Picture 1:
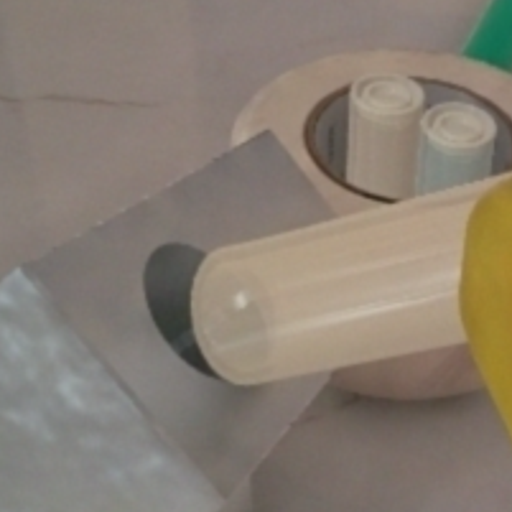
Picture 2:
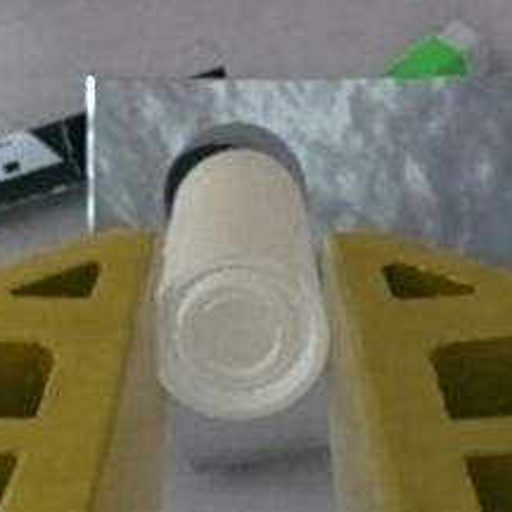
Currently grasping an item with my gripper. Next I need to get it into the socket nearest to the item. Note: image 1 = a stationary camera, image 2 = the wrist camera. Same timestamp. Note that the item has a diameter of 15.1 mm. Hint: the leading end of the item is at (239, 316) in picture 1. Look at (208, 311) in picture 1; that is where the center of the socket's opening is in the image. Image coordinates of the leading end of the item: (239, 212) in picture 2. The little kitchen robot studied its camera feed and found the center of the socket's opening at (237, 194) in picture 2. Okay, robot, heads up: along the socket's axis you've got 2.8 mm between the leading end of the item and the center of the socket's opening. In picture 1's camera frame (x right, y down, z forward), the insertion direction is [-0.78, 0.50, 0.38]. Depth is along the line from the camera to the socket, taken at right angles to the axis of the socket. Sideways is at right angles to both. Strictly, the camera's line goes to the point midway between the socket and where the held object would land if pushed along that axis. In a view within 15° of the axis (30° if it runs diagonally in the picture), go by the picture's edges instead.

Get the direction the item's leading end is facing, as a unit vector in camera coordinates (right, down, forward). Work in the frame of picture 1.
[-0.88, 0.20, 0.43]
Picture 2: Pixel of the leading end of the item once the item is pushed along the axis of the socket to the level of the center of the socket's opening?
(236, 213)
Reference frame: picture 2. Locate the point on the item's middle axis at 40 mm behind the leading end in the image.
(237, 336)
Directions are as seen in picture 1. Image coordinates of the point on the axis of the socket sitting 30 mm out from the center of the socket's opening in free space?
(414, 160)
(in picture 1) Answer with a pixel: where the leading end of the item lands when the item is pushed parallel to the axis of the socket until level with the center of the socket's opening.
(221, 329)
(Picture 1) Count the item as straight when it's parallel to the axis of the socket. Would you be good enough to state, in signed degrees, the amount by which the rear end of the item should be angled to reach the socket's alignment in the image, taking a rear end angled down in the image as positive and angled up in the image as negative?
-18°
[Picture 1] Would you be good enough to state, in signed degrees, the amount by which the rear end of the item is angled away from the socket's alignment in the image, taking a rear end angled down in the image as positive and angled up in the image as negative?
+18°
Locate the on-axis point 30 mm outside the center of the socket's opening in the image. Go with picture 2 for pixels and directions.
(276, 174)
